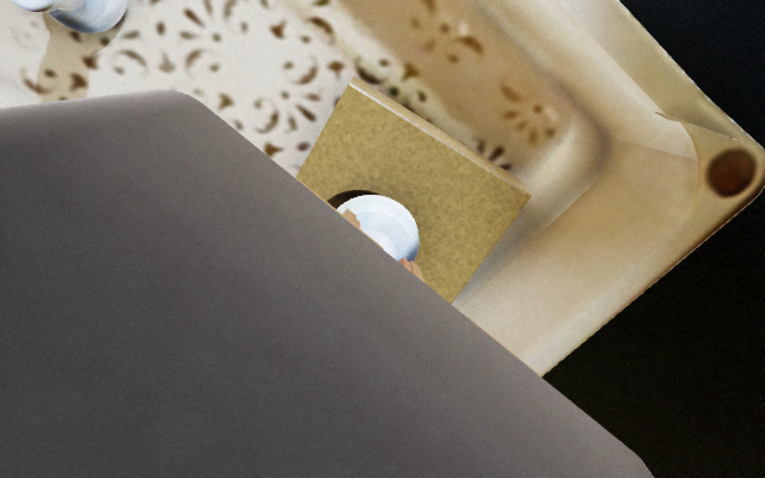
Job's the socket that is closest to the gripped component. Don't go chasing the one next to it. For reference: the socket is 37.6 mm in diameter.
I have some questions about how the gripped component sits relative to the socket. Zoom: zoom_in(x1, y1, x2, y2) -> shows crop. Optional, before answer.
zoom_in(270, 150, 480, 360)
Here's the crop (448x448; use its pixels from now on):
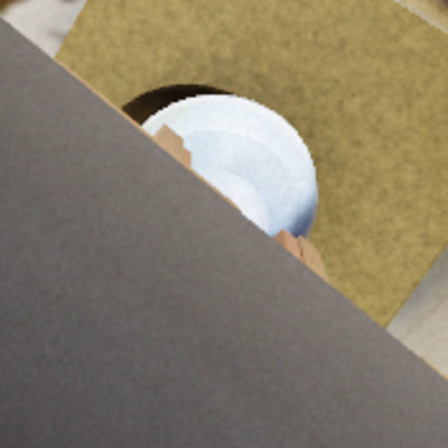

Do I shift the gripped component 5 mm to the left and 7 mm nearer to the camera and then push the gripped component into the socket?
Not yet. That move goes the wrong way. Move the gripped component 5 mm to the left and 7 mm further from the camera. Then guide it straight in.
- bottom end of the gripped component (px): (217, 189)
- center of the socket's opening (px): (189, 181)
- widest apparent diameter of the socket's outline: 203 px
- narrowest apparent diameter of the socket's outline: 188 px
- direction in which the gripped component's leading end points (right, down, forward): [0.03, -0.39, 0.92]
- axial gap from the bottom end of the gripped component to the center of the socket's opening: 19 mm
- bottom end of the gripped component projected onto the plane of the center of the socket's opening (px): (221, 151)
